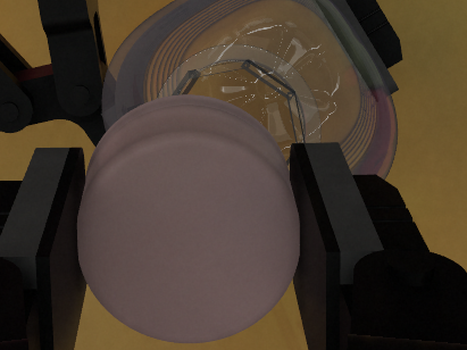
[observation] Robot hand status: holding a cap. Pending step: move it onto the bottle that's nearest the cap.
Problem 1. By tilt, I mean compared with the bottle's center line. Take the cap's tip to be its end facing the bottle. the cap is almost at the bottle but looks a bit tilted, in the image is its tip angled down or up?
its tip is angled up.
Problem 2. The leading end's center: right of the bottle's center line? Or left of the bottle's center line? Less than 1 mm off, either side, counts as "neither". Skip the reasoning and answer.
left
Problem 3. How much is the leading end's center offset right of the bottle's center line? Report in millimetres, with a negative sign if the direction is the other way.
-5.1
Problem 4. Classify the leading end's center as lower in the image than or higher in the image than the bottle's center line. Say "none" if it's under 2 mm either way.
lower
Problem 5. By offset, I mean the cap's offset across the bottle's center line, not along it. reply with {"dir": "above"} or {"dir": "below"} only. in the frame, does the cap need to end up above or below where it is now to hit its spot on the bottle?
{"dir": "above"}
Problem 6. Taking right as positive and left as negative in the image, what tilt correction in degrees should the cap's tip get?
7°
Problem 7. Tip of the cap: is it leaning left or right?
Left.
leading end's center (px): (187, 193)
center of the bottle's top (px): (230, 136)
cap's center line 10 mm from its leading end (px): (188, 221)
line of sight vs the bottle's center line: 6°
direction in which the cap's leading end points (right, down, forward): [0.02, -0.18, 0.98]
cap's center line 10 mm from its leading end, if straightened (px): (179, 202)
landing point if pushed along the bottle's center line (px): (200, 178)
